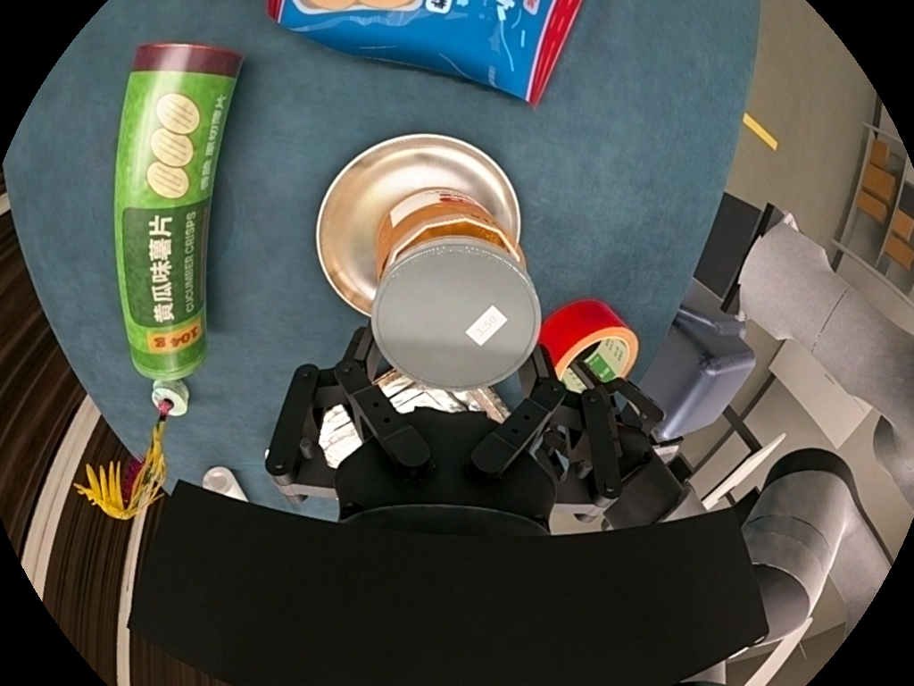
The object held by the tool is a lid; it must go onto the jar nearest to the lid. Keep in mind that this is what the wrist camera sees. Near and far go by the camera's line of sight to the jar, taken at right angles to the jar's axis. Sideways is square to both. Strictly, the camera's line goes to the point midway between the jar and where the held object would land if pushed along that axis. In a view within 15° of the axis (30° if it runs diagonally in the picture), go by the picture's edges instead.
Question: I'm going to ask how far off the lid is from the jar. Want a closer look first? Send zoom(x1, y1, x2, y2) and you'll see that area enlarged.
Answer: zoom(280, 230, 530, 480)
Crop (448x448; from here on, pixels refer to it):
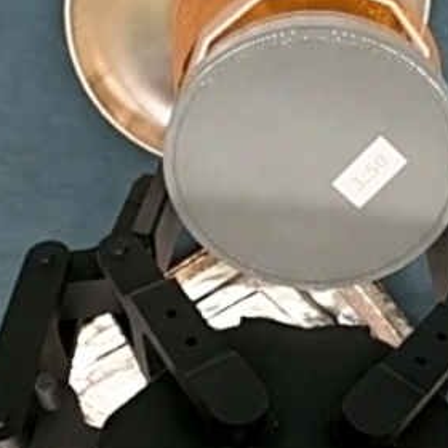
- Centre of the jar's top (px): [313, 103]
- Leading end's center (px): [315, 152]
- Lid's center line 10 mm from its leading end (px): [314, 170]
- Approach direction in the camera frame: [-0.23, -0.61, 0.76]
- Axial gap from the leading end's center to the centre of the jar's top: 15.2 mm
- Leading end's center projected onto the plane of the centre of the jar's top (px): [303, 126]
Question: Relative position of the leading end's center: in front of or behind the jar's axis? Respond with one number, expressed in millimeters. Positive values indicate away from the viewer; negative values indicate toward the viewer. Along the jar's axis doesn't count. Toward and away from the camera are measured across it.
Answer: 6.3
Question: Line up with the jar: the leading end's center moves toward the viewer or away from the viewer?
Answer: Toward
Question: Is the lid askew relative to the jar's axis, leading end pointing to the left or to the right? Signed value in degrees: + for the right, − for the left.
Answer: 11.6
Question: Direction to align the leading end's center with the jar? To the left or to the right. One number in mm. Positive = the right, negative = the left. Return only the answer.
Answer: 5.4
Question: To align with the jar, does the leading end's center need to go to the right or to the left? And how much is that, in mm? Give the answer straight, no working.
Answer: Right, 5.4 mm
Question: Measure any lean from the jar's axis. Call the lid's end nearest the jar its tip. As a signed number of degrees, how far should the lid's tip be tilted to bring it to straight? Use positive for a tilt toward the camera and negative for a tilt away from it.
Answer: +9.9°
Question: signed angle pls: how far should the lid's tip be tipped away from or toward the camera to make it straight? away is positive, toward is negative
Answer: -9.9°
